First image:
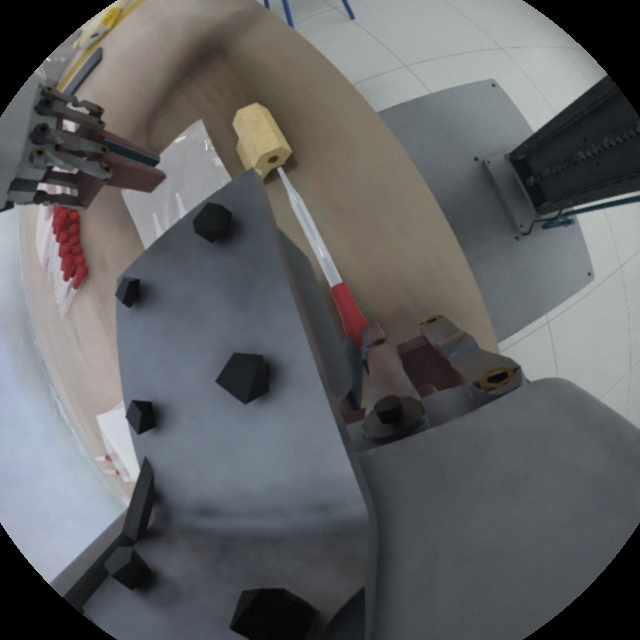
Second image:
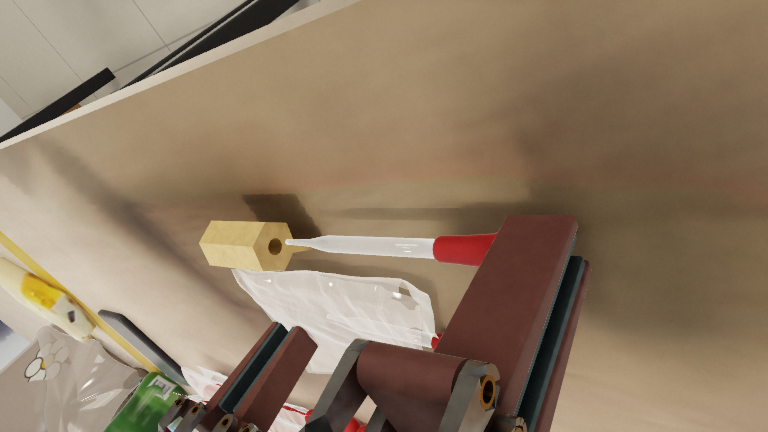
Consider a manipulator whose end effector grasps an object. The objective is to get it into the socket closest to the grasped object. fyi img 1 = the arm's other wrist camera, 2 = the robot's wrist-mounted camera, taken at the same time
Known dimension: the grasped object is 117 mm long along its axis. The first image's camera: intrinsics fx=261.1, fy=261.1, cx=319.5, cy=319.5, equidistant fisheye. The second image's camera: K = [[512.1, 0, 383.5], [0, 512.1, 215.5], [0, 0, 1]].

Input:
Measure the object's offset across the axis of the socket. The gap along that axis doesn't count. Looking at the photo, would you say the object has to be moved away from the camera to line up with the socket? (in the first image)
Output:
No

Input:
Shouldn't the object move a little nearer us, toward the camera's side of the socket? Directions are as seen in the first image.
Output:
Yes

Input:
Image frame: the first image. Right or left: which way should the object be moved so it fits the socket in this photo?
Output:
left

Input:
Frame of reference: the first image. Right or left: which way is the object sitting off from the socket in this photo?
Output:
right
